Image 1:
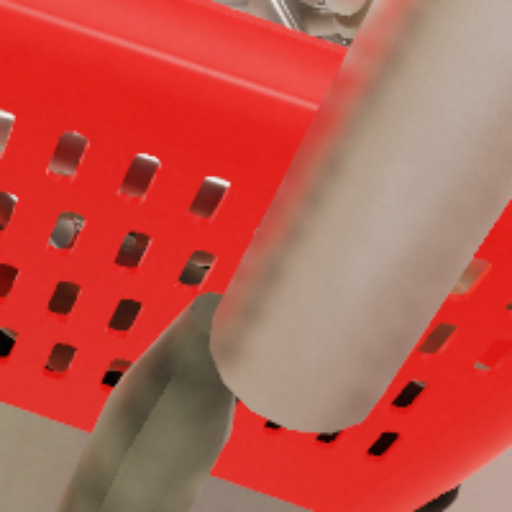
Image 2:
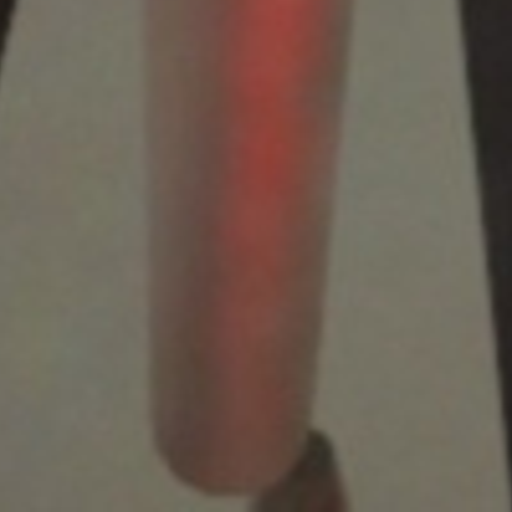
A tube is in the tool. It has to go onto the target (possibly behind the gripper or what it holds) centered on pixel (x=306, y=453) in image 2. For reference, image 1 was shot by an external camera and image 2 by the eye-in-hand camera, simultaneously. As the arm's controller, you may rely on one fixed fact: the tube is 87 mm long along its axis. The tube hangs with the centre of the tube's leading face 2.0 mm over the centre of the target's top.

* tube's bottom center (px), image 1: (297, 357)
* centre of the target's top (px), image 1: (219, 315)
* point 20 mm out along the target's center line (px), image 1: (320, 115)
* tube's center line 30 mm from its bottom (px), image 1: (484, 36)
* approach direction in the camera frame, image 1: [-0.44, 0.50, 0.75]
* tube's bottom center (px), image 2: (231, 414)
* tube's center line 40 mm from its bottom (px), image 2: (244, 93)
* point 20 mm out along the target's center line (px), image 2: (322, 311)
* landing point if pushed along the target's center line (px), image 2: (231, 427)
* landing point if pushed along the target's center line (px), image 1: (288, 374)
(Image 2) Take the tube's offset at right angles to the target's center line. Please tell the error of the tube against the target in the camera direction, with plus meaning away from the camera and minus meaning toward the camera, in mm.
+1.6 mm
